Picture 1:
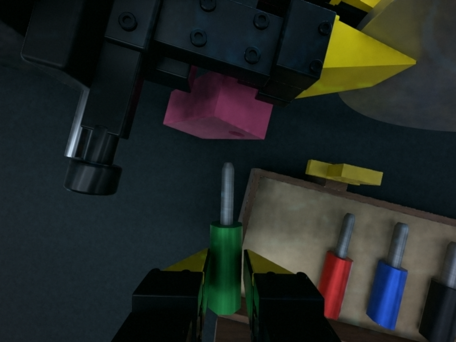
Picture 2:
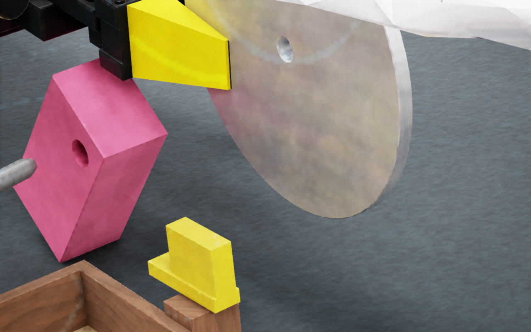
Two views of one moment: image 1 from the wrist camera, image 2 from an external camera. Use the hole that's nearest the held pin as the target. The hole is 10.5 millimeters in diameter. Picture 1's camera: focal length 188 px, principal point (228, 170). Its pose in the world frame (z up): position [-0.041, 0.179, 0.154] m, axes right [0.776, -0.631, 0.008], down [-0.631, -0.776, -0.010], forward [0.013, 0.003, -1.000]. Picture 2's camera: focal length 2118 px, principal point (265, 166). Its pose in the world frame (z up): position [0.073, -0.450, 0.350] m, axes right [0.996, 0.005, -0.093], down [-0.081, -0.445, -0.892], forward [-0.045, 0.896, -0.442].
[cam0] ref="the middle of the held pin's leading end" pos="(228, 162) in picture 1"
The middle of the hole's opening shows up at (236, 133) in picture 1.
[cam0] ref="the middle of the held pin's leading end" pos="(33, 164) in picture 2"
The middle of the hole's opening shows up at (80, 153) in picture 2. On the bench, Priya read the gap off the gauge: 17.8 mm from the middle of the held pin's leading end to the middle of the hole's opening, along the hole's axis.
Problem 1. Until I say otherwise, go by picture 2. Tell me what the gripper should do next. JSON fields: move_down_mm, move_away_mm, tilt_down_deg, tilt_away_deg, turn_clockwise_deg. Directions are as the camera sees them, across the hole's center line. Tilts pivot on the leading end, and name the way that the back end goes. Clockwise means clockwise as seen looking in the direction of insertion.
{"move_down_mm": 2.5, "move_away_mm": 0.8, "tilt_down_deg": -5, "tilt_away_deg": 12, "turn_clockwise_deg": 0}
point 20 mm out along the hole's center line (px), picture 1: (228, 166)
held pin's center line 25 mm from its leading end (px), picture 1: (227, 205)
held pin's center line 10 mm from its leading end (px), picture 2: (11, 175)
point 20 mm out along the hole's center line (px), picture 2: (29, 173)
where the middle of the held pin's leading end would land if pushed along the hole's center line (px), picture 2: (78, 146)
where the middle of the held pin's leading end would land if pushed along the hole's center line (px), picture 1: (235, 132)
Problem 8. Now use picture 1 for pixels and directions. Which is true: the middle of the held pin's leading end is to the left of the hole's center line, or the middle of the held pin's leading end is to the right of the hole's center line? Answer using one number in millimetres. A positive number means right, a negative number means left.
-0.4
